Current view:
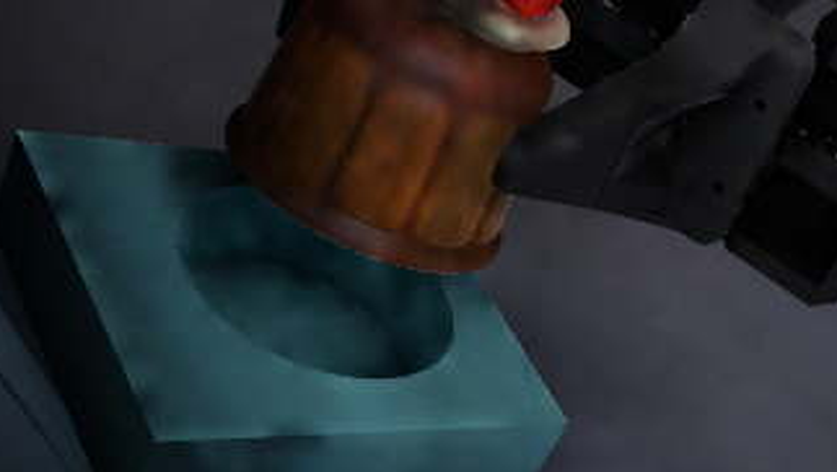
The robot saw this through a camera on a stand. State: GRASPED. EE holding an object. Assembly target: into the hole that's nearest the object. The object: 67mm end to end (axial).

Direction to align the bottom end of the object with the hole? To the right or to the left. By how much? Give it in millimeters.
left, 0.5 mm
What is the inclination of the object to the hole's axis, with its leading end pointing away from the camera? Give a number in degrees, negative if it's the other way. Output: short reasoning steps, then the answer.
If it were straight, the object would be seen about 58° from end-on
It's seen about 67° from end-on
Its rear end leans 67 - 58 = 9° further from the camera, so its leading end points nearer to the camera
=> -9
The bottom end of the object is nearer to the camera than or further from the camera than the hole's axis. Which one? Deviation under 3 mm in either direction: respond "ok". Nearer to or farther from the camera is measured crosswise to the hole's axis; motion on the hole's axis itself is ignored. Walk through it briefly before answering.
Leading end at (363, 193), hole at (320, 278)
Gap along the axis ≈ 22.1 mm
Pushed straight in, it lands at (327, 267)
Its miss has a component of 12.8 px further from the camera
Scale that way ≈ 2.5 px/mm
Offset = 12.8 / 2.5 = 5.1 mm
=> further
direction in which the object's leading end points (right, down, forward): [-0.47, 0.75, 0.46]
